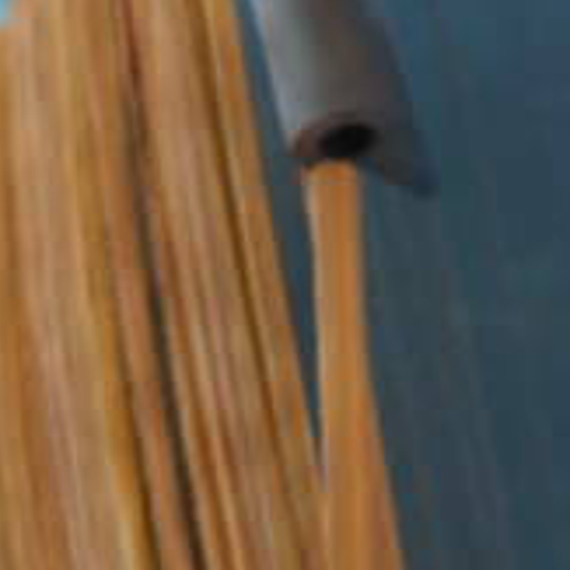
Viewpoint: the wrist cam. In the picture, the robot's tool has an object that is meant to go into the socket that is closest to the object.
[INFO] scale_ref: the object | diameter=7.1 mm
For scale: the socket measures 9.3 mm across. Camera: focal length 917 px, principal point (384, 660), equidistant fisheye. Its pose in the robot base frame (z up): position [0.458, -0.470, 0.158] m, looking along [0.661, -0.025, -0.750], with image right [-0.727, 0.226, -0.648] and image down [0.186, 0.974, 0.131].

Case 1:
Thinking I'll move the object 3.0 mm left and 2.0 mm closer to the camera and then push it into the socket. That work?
No. That move goes the wrong way. Tilt the object's tail end 11° right and 5° closer to the camera, pivoting on its leading end. Shift the object 3.0 mm right and 2.0 mm closer to the camera. Then guide it straight in.
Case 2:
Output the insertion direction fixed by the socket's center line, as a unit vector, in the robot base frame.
[0.00, -1.00, 0.00]
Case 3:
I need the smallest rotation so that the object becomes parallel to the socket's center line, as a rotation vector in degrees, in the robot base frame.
[-2, 0, 12]
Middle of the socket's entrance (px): (347, 141)
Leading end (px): (334, 170)
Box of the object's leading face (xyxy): [312, 160, 357, 179]
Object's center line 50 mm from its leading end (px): (347, 479)
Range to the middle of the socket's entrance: 15.0 cm
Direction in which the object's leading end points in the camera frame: [-0.05, -1.00, -0.08]
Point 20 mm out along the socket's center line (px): (376, 247)
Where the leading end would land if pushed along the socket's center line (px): (330, 153)
